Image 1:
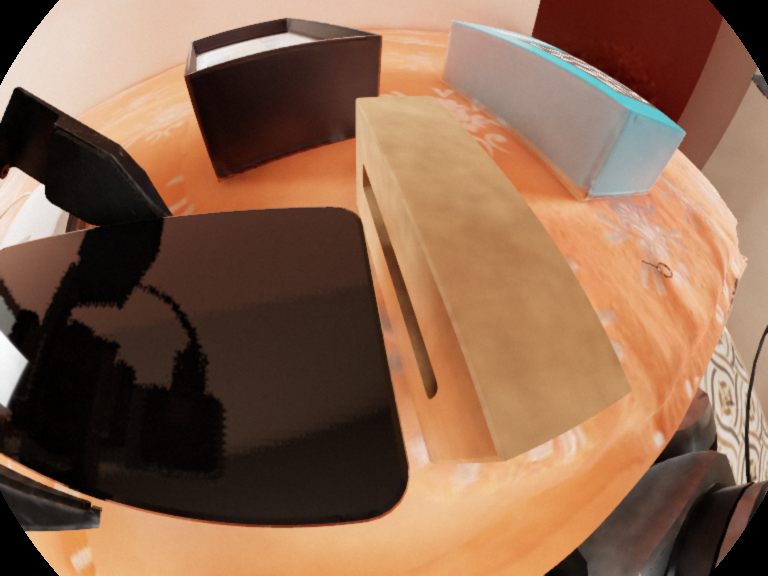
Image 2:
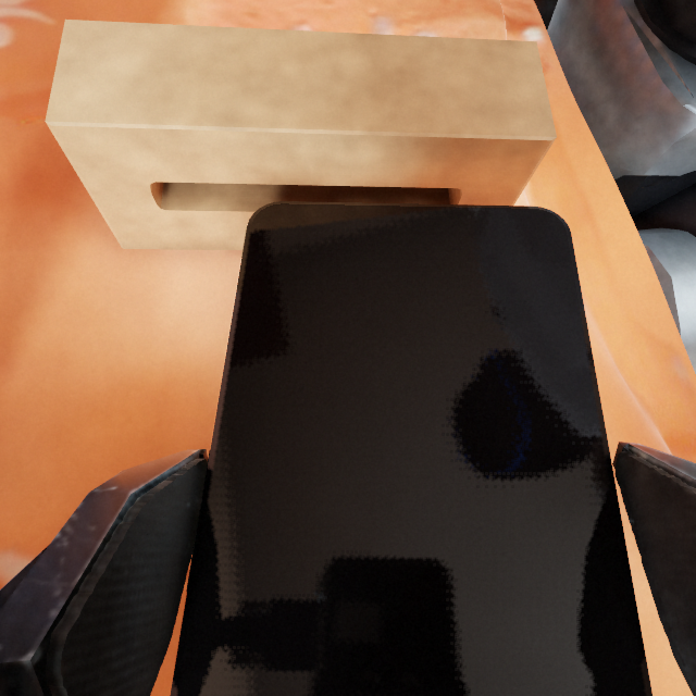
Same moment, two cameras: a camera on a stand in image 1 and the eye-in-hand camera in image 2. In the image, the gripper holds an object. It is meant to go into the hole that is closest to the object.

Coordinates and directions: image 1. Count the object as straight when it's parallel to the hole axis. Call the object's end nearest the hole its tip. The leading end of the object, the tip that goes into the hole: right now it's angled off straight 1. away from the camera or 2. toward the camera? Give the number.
1
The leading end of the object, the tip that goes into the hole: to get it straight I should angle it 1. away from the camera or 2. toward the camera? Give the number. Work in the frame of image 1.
2
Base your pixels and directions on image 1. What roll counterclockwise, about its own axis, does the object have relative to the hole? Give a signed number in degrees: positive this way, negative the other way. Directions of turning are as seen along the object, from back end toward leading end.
6
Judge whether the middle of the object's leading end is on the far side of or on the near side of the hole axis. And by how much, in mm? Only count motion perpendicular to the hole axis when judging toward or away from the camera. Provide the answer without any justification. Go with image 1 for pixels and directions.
near side, 18 mm
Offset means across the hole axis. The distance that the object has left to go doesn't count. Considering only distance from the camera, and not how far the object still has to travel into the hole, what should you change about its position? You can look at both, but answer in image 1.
Move it farther from the camera
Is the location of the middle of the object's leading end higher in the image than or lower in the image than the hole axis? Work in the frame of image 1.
lower
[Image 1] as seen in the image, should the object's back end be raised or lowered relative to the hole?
it should be lowered.
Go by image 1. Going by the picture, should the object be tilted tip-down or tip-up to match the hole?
tip-up
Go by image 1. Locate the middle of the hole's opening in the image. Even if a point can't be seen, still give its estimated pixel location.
(389, 256)
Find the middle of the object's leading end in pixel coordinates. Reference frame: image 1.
(380, 325)
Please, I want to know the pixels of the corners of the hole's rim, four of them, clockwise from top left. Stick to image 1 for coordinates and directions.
(362, 161), (439, 390), (428, 402), (362, 187)
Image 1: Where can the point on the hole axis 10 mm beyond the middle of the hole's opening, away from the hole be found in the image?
(352, 262)
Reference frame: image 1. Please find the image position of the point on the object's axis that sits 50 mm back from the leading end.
(151, 332)
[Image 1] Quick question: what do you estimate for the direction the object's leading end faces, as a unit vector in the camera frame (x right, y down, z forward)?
[0.98, -0.04, 0.20]
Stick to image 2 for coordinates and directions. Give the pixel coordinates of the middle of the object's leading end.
(405, 212)
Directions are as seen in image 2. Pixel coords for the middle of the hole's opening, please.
(309, 199)
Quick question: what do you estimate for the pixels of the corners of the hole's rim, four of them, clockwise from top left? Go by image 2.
(146, 181), (465, 188), (453, 215), (158, 210)
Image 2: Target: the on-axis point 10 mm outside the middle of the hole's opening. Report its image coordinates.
(310, 234)
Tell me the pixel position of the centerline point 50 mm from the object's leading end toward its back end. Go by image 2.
(406, 415)
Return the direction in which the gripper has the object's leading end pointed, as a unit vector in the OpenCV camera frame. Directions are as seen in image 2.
[0.05, -0.90, 0.44]
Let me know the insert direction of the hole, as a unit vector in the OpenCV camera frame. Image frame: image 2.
[-0.04, -0.94, 0.34]
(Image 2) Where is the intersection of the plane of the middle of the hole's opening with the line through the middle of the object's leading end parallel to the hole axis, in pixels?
(403, 183)
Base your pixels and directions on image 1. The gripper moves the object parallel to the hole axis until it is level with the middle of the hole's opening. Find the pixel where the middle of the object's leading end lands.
(418, 317)
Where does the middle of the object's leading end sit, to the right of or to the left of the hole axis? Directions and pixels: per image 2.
right
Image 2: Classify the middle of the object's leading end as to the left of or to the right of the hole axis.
right
